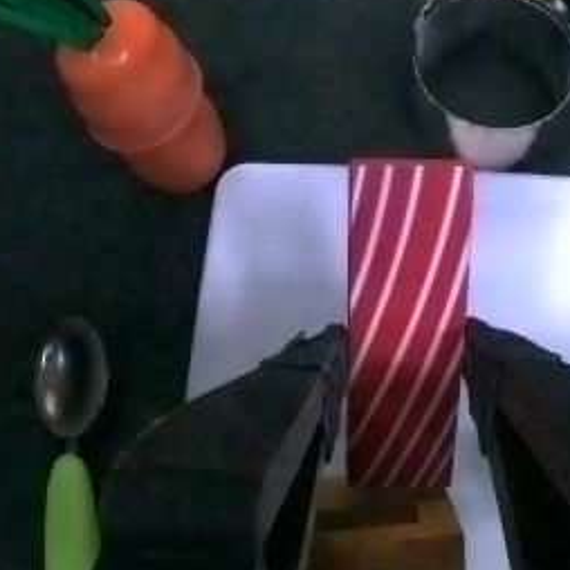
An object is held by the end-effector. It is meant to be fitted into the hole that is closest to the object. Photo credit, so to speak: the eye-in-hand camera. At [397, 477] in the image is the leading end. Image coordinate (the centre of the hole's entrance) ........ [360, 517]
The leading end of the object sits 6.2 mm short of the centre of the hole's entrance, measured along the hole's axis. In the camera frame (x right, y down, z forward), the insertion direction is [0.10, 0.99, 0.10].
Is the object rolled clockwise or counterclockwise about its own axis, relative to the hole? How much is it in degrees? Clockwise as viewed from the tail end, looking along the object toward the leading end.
Counterclockwise, 2°
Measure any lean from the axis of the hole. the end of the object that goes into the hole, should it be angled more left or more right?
right
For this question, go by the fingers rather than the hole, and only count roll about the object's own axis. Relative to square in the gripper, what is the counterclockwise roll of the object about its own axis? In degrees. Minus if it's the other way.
5
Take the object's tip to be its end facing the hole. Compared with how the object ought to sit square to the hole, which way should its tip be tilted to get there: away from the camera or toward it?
Toward it
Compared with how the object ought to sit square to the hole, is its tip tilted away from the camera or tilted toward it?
Away from the camera
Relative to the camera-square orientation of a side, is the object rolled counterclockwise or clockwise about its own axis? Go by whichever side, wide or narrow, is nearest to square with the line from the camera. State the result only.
Counterclockwise
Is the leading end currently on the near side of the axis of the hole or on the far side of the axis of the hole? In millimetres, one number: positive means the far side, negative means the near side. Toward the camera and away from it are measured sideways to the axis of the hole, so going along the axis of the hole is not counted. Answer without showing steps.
8
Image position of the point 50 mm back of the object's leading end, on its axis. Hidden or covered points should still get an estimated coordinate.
[407, 282]
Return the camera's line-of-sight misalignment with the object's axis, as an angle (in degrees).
55°
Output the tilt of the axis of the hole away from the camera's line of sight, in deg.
64°
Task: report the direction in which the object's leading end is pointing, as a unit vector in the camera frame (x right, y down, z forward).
[0.00, 0.95, 0.32]
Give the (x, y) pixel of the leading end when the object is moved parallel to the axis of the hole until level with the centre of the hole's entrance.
[399, 500]
